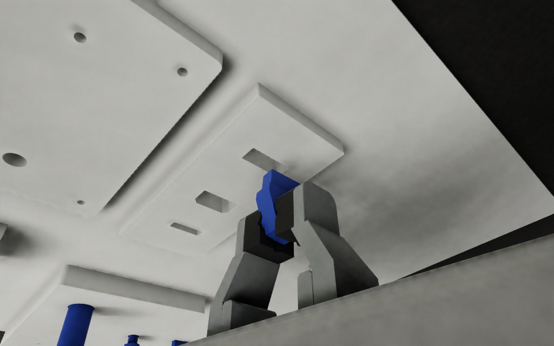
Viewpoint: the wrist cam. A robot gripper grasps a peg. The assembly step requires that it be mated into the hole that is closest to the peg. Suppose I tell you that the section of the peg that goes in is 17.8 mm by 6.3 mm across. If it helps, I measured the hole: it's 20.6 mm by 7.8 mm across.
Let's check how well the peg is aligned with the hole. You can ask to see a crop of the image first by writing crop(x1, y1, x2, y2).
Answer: crop(220, 110, 350, 240)
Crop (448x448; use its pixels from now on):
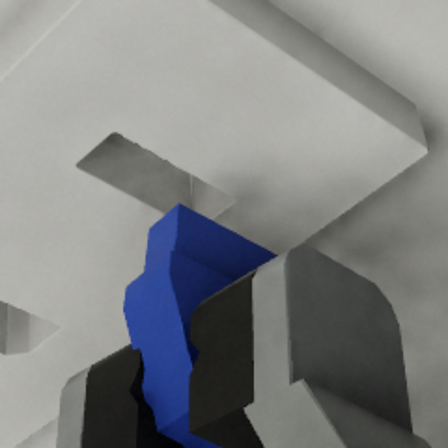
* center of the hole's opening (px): [157, 184]
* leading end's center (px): [222, 247]
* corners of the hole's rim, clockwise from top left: [74, 166], [113, 131], [237, 200], [196, 231]
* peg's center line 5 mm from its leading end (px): [220, 279]
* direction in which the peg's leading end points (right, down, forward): [0.06, -0.76, 0.65]
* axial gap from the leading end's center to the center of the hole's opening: 0.011 m
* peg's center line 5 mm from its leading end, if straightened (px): [226, 279]
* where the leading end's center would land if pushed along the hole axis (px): [215, 183]

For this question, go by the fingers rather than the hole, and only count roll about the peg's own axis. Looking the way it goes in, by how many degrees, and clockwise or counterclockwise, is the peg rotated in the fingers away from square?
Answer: It's rotated 6° counterclockwise away from square.

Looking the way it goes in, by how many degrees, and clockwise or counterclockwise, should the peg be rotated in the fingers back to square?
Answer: It should be rotated 6° clockwise back to square.

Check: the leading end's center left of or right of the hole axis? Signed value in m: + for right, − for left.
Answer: 0.007

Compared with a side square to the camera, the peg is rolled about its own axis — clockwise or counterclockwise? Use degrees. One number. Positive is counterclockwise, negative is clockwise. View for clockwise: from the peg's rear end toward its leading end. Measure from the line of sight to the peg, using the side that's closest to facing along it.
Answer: -35

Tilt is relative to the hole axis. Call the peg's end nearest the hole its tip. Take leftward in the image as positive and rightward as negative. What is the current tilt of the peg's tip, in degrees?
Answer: -8°

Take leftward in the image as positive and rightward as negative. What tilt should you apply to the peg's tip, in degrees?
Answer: 8°

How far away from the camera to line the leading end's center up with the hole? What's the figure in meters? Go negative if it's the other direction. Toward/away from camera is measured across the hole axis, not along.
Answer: -0.001

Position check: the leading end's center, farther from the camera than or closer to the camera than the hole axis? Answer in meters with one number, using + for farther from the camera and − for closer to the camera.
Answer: 0.001

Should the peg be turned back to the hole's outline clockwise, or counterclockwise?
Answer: clockwise

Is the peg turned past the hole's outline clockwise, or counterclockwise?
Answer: counterclockwise
